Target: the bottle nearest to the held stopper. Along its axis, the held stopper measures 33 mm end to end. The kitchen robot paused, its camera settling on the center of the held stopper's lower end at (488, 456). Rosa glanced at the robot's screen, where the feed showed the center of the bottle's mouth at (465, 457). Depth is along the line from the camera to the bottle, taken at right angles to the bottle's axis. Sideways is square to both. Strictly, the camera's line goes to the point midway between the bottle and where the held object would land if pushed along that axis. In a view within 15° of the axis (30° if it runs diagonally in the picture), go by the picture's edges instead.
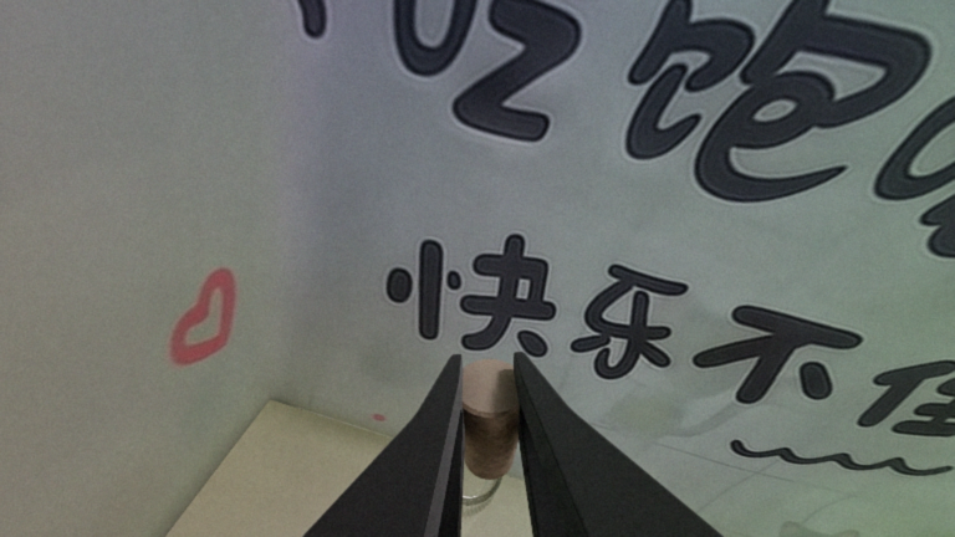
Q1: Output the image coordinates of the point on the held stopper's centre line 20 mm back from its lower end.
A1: (490, 415)
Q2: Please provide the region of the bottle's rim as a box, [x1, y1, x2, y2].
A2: [434, 426, 496, 492]
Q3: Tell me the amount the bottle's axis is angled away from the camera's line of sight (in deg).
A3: 30
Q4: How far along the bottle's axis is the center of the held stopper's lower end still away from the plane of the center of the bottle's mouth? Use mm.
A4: 2.5 mm
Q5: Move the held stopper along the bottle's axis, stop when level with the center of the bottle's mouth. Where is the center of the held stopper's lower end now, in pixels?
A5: (486, 460)
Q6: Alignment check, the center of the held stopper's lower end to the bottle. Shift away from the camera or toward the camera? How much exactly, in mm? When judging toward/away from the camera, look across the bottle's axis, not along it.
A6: 3.7 mm toward
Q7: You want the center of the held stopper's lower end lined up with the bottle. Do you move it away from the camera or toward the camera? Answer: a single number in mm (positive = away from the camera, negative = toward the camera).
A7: -3.7
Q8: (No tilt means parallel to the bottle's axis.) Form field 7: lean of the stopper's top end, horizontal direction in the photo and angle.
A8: Left, 18°
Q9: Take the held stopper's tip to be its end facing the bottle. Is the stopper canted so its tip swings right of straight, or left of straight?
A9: Right
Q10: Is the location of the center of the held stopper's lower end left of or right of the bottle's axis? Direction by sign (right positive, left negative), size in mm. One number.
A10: 6.4
